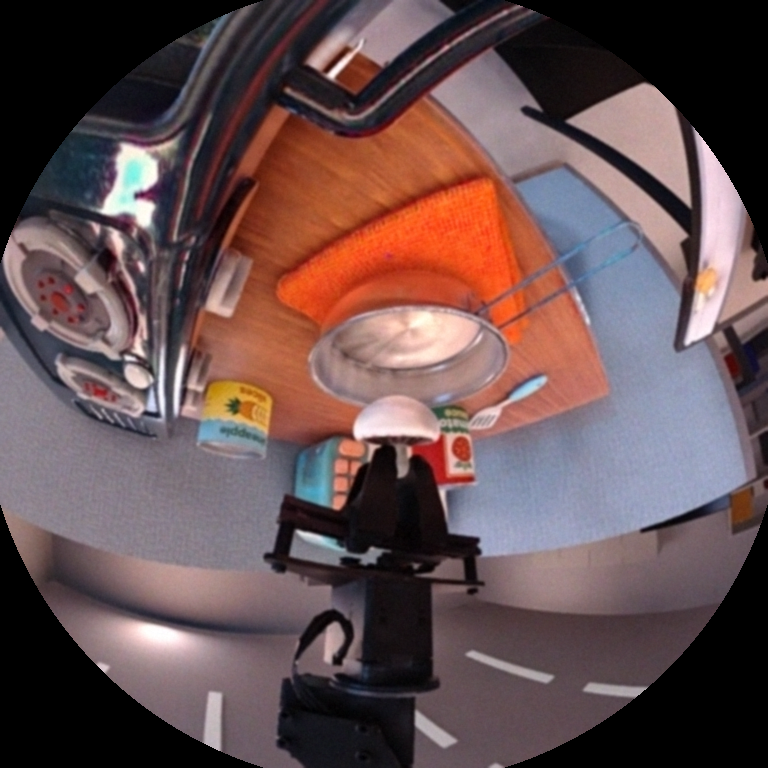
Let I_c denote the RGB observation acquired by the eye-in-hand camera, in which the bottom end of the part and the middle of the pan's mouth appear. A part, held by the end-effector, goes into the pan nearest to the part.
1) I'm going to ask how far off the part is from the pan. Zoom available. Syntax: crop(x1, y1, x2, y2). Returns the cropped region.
crop(280, 190, 590, 500)
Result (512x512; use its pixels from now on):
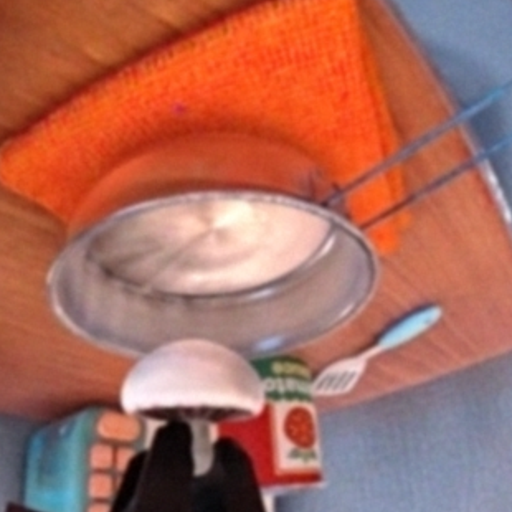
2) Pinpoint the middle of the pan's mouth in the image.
(211, 304)
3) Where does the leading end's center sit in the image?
(193, 341)
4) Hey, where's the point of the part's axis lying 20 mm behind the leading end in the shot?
(193, 402)
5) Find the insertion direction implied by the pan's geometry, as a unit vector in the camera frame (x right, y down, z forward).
[-0.02, -0.90, 0.44]
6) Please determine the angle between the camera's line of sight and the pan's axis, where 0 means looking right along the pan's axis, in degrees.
62
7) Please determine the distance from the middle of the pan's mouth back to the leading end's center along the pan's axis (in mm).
4.6
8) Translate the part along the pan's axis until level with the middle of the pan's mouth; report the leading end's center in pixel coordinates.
(192, 329)
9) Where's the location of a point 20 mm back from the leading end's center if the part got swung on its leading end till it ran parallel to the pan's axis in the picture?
(196, 400)
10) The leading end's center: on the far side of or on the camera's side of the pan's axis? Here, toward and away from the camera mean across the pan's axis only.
Far side
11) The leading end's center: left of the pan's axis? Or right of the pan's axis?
Left
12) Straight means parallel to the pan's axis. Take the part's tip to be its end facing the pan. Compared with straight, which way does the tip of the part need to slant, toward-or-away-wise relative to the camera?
Away from the camera
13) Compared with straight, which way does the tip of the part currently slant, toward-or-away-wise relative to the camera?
Toward the camera
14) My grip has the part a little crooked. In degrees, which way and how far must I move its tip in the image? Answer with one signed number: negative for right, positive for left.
3°
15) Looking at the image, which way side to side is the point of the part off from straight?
Right
